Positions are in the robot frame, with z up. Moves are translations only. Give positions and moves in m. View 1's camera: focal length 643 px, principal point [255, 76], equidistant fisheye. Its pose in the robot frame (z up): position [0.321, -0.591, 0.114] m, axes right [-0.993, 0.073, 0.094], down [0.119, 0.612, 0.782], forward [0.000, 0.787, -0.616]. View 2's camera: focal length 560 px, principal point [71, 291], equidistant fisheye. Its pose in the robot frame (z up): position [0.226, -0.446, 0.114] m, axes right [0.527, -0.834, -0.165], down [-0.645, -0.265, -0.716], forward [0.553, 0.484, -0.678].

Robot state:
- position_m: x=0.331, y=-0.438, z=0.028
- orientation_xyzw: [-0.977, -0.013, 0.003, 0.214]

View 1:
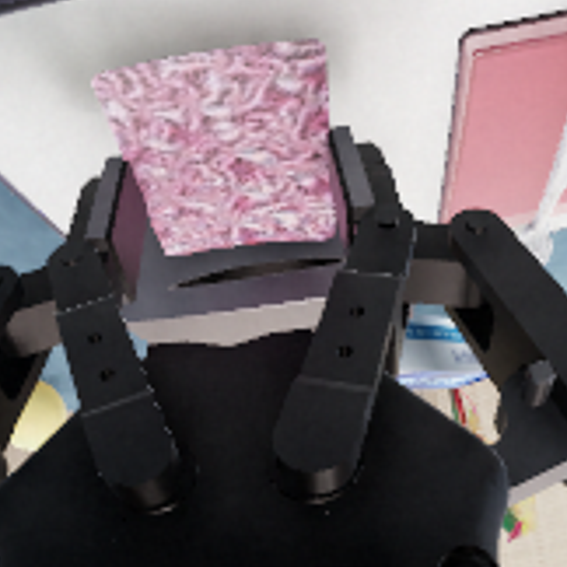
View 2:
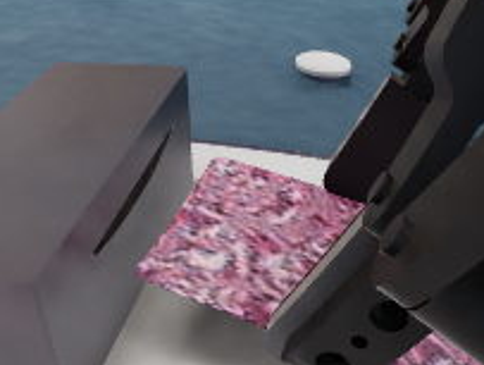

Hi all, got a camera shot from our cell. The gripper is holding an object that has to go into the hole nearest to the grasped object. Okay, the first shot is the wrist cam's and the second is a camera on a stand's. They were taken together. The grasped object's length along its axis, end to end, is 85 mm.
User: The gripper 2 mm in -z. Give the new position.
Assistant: x=0.331, y=-0.438, z=0.026
